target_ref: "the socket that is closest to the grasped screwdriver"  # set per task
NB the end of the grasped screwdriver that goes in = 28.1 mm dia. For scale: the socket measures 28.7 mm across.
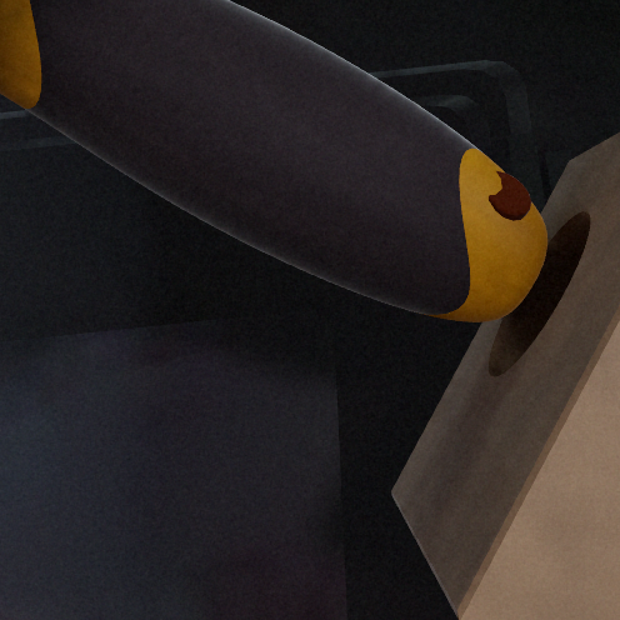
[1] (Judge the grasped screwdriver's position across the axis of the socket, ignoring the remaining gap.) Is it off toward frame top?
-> Yes
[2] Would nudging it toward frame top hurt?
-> Yes
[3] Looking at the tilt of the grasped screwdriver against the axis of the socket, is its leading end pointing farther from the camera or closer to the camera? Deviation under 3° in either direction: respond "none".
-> none
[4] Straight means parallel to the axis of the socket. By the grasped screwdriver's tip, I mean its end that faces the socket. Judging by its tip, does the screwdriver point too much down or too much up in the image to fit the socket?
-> up
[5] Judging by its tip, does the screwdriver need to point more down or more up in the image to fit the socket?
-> down
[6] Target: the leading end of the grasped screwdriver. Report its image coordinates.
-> [530, 279]
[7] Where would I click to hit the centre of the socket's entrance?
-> [537, 294]
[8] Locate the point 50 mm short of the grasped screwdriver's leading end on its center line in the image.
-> [232, 118]
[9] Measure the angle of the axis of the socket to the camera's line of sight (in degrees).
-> 77°
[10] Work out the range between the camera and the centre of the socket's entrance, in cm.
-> 13.7 cm
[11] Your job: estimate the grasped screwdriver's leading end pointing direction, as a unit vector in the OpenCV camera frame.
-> [0.87, 0.44, 0.19]
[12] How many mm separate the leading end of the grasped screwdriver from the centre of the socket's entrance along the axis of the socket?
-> 1.5 mm
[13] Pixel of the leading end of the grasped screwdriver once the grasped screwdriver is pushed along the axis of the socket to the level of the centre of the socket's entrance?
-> [539, 284]
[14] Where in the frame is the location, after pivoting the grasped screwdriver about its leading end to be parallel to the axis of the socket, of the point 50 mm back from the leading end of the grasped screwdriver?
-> [238, 109]
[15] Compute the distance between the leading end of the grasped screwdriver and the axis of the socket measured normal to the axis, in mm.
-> 2.7 mm
